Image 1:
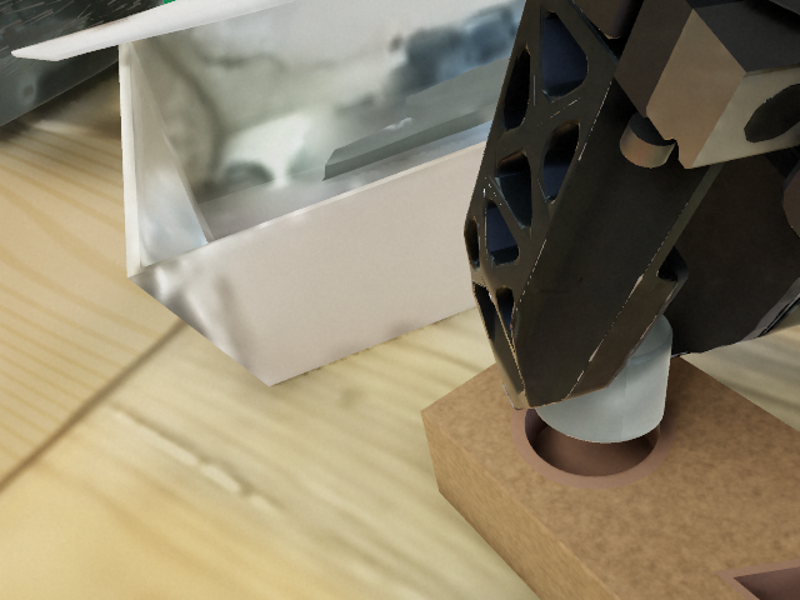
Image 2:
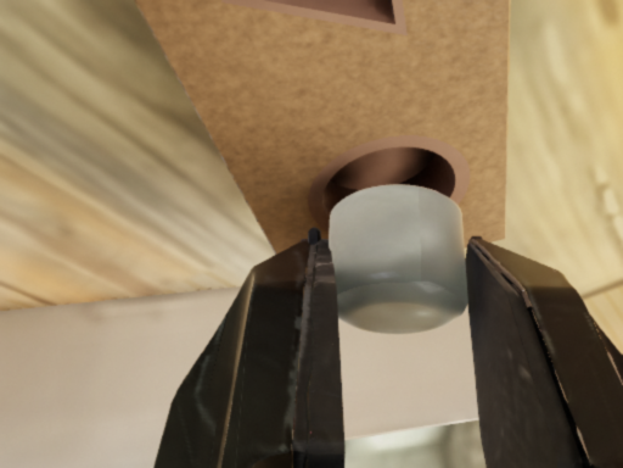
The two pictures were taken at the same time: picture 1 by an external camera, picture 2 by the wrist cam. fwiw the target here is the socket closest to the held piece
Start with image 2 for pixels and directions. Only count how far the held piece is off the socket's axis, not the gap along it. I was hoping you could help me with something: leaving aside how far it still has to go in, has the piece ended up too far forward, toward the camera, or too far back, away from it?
forward

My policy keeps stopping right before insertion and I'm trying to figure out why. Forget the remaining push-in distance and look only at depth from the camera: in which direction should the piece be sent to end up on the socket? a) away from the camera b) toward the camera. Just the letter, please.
a

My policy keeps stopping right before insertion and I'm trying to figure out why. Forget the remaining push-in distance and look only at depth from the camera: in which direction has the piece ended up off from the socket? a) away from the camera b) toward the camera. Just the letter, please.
b

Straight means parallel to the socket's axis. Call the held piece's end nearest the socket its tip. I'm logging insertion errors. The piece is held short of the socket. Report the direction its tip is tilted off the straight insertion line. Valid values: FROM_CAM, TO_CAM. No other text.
TO_CAM

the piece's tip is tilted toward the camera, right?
yes

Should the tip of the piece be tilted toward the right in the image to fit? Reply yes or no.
no

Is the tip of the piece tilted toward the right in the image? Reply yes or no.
yes

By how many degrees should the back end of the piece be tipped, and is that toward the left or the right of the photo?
11.0°, toward the right.
